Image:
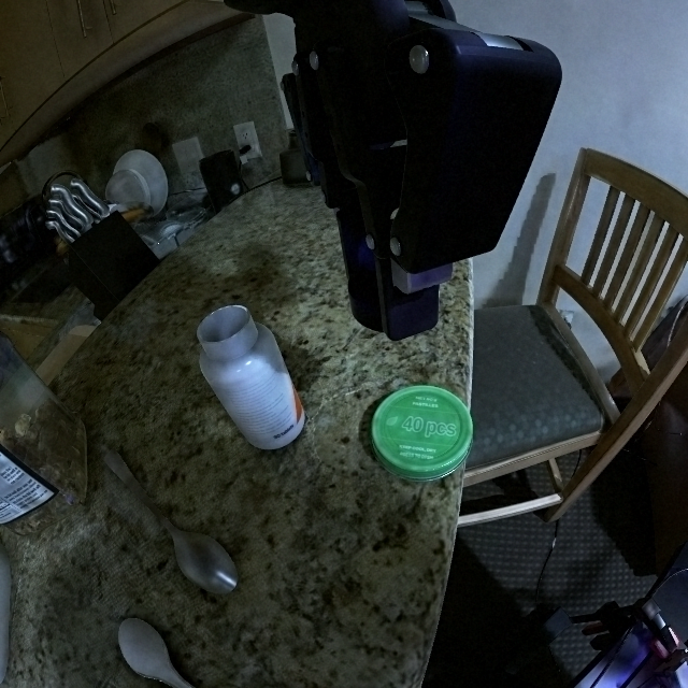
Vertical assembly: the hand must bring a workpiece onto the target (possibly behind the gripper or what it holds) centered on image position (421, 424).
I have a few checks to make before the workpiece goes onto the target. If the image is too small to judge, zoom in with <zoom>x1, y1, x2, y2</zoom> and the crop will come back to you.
<zoom>220, 180, 530, 490</zoom>
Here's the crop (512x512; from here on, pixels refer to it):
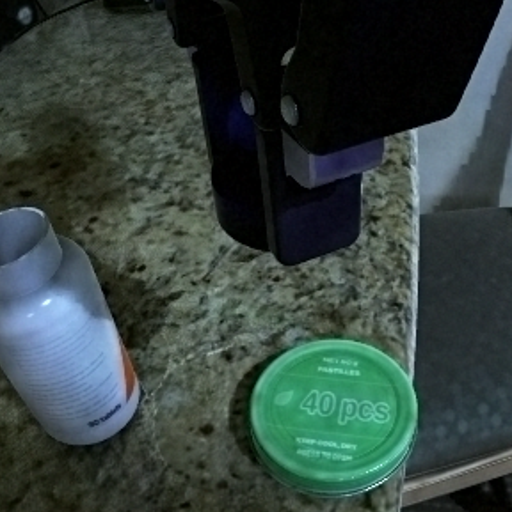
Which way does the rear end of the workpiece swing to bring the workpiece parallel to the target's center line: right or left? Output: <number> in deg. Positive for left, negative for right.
0
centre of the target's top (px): (333, 404)
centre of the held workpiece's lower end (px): (288, 205)
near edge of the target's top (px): (333, 481)
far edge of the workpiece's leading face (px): (289, 165)
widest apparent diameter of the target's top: 170 px
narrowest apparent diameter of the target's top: 142 px
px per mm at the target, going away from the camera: 2.1
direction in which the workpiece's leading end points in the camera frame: [0.15, 0.72, 0.68]
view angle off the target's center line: 32°
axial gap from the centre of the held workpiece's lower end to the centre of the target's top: 102.9 mm
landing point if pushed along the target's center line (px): (300, 408)
